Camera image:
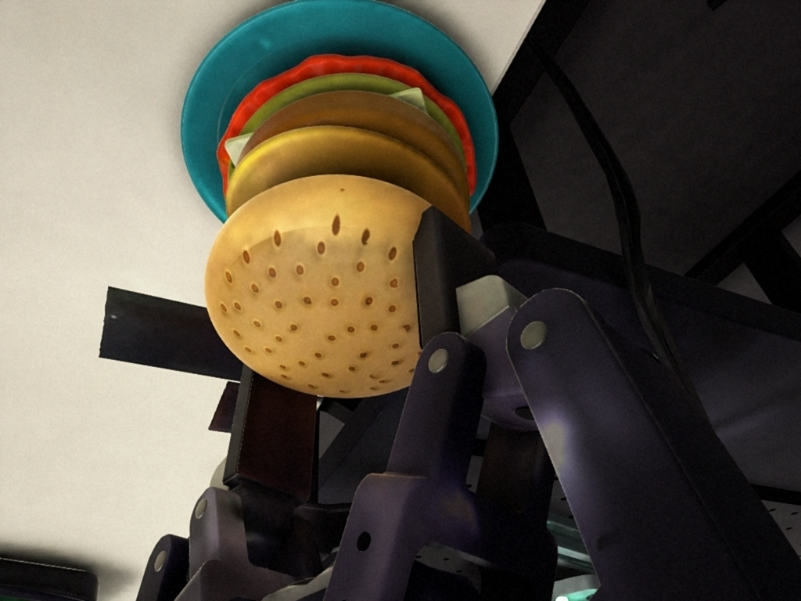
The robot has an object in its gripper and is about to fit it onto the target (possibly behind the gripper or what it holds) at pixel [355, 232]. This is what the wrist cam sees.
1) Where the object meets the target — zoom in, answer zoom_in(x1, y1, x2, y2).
zoom_in(130, 0, 580, 450)
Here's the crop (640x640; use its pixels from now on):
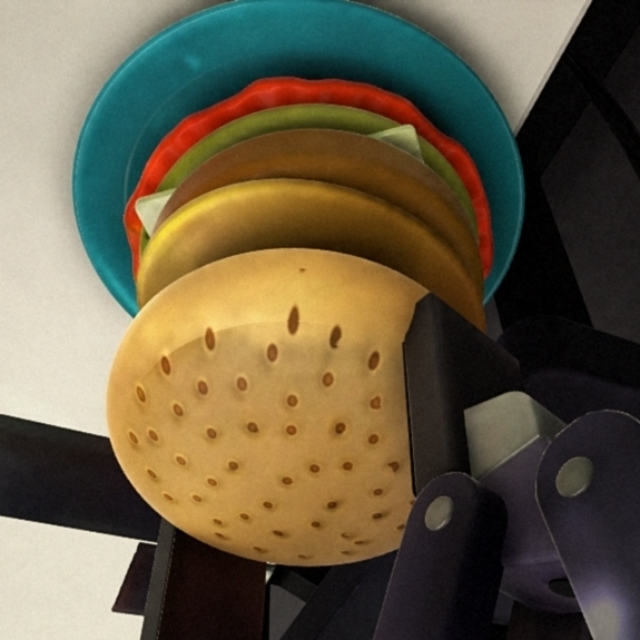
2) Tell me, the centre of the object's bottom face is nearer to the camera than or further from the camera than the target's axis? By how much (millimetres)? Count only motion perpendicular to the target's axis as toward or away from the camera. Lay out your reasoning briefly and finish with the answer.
Leading end at (305, 403), target at (321, 330)
Gap along the axis ≈ 16.5 mm
Pushed straight on, it lands at (304, 343)
Its miss has a component of 12.5 px further from the camera
Scale that way ≈ 3.82 px/mm
Offset = 12.5 / 3.82 = 3.3 mm
Final answer: Further, 3.3 mm
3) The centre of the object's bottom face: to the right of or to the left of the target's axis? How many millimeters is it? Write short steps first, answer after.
Leading end at (305, 403), target at (321, 330)
Gap along the axis ≈ 16.5 mm
Pushed straight on, it lands at (304, 343)
Its miss has a component of 17.0 px to the left
Scale that way ≈ 5.1 px/mm
Offset = 17.0 / 5.1 = 3.3 mm
Final answer: Left, 3.3 mm
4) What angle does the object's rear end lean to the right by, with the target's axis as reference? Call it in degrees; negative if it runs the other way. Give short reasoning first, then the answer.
Leading end at (305, 403)
20 mm back along its center line: (296, 483)
If it were straight, that would be at (306, 489)
The difference has a component of 9.4 px to the left
At about 5.98 px/mm, that's 9.4 / 5.98 = 1.6 mm
Its rear end leans asin(1.6 / 20) = 5° that way, so its leading end points to the right
Final answer: -5
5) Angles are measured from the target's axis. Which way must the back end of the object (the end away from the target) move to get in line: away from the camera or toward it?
Away from the camera
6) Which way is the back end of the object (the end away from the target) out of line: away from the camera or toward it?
Toward it
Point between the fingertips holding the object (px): (326, 422)
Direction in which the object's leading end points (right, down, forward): [0.00, -0.69, 0.72]
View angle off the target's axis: 41°
